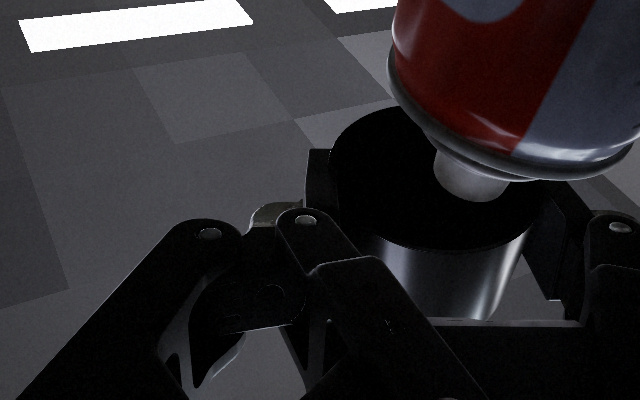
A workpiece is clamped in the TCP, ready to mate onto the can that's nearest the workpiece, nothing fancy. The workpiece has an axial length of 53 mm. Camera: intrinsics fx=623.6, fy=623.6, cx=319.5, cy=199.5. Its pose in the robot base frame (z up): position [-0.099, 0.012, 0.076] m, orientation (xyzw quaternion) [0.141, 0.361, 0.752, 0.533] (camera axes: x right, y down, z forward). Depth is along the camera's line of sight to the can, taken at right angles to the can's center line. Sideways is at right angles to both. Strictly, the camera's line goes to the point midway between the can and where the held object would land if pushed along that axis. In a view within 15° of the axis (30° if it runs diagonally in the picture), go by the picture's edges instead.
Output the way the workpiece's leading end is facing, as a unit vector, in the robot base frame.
[0.04, -0.14, -0.99]
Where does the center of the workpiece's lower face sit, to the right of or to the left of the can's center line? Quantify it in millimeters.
8 mm left
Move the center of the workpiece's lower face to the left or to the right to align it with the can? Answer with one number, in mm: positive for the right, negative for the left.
8
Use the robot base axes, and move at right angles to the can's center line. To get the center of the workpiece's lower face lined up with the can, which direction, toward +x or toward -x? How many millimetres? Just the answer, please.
11 mm -x
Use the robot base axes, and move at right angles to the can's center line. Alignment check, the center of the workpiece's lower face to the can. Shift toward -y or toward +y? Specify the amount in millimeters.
0 mm
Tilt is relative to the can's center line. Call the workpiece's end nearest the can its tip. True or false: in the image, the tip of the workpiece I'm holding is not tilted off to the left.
False
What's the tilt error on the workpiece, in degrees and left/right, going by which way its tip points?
7° left
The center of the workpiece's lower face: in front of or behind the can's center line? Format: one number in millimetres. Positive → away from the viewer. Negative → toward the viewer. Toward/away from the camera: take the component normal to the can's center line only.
7
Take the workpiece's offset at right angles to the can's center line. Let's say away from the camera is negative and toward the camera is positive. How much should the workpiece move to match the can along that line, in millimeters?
+7 mm
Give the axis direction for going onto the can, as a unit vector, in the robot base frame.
[0.00, 0.00, -1.00]
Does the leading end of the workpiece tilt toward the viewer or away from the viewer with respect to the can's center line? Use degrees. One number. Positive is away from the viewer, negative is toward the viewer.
-4
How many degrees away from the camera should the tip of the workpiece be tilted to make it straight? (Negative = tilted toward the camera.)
4°
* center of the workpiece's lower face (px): (434, 169)
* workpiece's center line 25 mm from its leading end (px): (420, 235)
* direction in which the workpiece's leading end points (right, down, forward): [0.03, -0.69, -0.72]
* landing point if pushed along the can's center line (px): (444, 147)
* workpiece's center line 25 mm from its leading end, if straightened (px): (407, 235)
